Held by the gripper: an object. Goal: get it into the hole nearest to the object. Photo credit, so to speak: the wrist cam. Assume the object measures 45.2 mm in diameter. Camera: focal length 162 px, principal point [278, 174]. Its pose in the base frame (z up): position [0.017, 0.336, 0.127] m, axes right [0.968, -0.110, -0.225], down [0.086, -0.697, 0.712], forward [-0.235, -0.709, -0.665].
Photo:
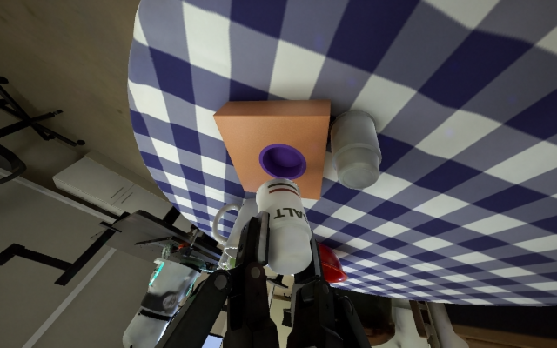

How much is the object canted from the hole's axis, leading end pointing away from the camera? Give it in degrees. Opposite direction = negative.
20
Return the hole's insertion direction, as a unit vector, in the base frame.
[0.00, 0.00, -1.00]
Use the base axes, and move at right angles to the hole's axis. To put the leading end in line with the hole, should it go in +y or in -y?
+y
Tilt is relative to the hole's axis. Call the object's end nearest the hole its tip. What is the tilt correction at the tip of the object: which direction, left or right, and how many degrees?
Right, 16°
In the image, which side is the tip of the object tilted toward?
Left
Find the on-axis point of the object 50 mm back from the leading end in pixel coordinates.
[285, 237]
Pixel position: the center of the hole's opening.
[282, 163]
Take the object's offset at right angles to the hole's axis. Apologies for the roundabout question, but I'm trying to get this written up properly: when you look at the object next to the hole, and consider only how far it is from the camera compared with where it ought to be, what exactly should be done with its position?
Move it closer to the camera
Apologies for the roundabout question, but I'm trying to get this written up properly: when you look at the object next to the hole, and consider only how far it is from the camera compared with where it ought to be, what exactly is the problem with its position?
It's too far from the camera
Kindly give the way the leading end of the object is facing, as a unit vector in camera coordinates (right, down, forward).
[-0.12, -0.51, 0.85]
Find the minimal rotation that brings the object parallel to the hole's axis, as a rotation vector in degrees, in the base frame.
[14, -21, 0]
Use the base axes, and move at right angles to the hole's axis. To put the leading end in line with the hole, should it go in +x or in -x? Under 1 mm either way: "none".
-x
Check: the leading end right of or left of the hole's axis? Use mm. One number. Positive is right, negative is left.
6
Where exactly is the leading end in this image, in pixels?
[278, 196]
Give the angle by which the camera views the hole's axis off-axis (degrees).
44 degrees
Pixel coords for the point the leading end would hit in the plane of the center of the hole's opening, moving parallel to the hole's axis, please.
[285, 170]
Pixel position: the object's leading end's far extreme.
[275, 212]
